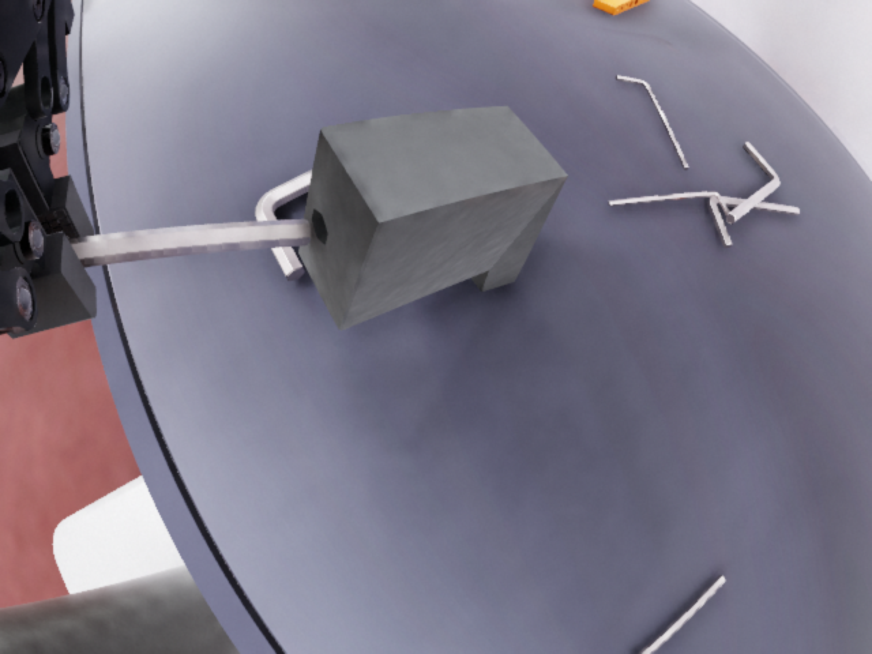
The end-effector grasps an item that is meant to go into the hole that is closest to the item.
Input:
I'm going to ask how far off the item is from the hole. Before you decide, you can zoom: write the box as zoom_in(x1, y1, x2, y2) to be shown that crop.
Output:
zoom_in(180, 150, 380, 350)
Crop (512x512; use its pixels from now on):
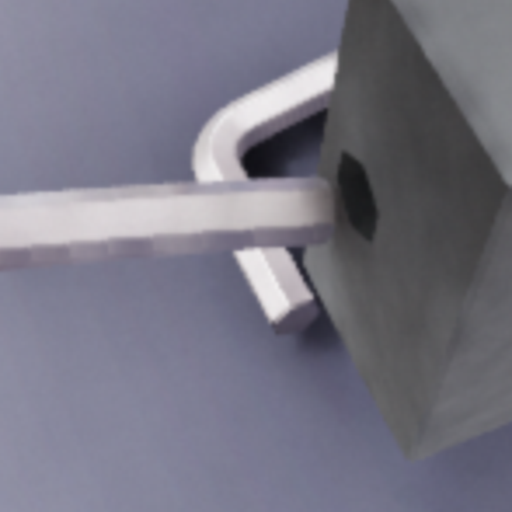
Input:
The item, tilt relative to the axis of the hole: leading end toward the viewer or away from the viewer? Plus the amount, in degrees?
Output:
1.5° away
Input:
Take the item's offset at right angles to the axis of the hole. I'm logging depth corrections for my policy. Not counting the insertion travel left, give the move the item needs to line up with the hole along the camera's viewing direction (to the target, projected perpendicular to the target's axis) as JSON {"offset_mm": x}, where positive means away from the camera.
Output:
{"offset_mm": -5}
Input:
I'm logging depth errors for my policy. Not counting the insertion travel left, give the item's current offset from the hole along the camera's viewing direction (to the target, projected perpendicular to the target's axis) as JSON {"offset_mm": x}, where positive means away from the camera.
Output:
{"offset_mm": 5}
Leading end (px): (327, 210)
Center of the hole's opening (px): (357, 196)
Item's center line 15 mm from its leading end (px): (138, 221)
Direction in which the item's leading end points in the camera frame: [0.81, -0.13, 0.57]
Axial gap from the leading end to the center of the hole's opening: 1 mm
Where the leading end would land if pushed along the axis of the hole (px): (336, 207)
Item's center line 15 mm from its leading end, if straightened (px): (146, 269)
